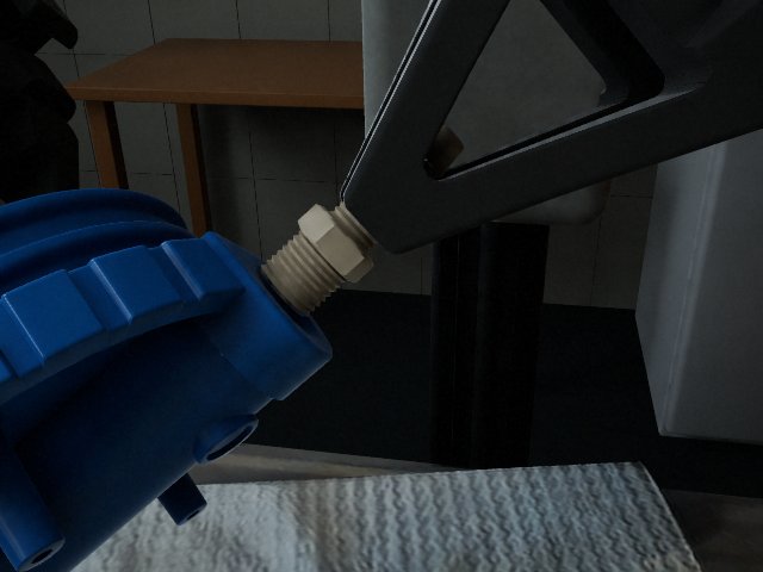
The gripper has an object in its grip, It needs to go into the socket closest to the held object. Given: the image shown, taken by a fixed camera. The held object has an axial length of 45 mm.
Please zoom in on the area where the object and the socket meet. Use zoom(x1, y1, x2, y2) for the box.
zoom(190, 70, 530, 410)
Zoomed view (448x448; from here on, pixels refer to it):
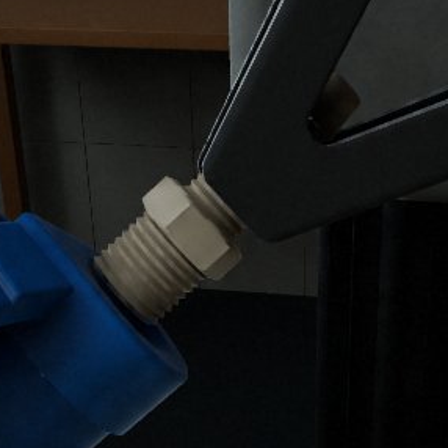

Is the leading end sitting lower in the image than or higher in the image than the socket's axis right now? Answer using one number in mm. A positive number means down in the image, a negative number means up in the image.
-2

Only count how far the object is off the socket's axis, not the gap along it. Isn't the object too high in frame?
Yes

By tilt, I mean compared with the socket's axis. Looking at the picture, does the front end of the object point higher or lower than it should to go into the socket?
lower

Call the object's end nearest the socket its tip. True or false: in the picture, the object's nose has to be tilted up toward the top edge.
True

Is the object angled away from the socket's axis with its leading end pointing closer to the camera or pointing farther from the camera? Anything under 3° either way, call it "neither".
neither

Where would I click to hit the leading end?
(122, 293)

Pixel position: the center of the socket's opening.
(128, 305)

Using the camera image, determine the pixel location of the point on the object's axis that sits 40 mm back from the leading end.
(324, 108)

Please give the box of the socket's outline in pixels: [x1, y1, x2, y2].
[89, 261, 166, 350]

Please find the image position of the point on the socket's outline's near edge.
(121, 312)

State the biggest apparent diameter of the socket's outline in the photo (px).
116 px

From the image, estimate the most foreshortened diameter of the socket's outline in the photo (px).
17 px

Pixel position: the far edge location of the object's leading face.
(127, 289)

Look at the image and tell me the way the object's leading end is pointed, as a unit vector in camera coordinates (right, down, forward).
[-0.74, 0.67, 0.04]

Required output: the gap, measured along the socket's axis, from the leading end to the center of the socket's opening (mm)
1 mm

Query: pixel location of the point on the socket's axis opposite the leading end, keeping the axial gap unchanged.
(132, 302)

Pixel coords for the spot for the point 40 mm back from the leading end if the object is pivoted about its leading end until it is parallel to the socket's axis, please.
(330, 114)
